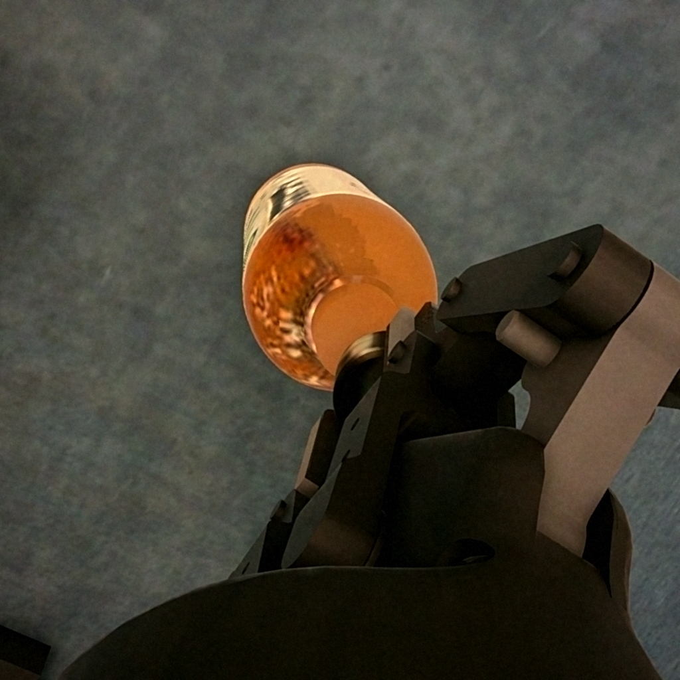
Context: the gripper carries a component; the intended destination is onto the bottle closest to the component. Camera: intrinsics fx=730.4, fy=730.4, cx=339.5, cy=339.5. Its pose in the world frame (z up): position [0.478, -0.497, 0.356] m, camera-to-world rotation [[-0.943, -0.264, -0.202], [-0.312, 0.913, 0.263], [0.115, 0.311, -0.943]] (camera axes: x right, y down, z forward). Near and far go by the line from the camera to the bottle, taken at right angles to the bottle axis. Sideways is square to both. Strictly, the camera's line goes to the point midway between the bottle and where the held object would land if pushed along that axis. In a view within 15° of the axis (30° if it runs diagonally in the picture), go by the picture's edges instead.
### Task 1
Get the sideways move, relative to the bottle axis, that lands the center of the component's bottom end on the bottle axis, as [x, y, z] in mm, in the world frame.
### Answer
[10.7, -8.4, 0.0]
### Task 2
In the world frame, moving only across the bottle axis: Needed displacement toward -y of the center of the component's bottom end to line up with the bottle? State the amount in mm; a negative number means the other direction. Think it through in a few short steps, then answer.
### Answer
Move to the right ≈ -2.1 mm, along [-0.73, -0.68, 0.00]
Move further from the camera ≈ -13.5 mm, along [-0.68, 0.73, 0.00]
y: -2.1 × -0.68 + -13.5 × 0.73 = -8.4 mm
Answer: 8.4
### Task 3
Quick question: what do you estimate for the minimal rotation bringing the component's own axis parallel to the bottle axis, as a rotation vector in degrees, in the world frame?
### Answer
[4, -8, 0]
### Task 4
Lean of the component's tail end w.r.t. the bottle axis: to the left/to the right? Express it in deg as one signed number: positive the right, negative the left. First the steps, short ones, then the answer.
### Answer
Leading end at [389, 380]
10 mm back along its center line: [390, 395]
If it were straight, that would be at [395, 394]
The difference has a component of 5.6 px to the left
At about 3.79 px/mm, that's 5.6 / 3.79 = 1.5 mm
Its tail end leans asin(1.5 / 10) = 9° that way, so its leading end points to the right
Answer: -9
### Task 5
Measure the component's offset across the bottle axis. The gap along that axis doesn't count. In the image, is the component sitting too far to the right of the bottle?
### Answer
Yes
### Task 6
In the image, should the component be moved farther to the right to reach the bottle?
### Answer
No
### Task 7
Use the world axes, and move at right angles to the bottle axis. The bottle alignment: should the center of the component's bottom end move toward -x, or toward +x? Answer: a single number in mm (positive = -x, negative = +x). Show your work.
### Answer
Move to the right ≈ -2.1 mm, along [-0.73, -0.68, 0.00]
Move further from the camera ≈ -13.5 mm, along [-0.68, 0.73, 0.00]
x: -2.1 × -0.73 + -13.5 × -0.68 = 10.7 mm
Answer: -10.7
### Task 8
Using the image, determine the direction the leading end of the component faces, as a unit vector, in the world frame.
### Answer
[-0.13, -0.07, -0.99]
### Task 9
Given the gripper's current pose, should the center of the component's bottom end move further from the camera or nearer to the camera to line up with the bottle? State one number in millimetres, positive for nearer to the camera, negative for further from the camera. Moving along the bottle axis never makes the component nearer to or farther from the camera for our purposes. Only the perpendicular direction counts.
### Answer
13.5
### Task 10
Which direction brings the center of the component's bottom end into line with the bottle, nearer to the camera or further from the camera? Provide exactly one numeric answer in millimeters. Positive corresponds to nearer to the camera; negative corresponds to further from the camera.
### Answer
13.5
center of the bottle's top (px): [361, 339]
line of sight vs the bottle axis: 20°
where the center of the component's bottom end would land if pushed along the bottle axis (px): [387, 377]
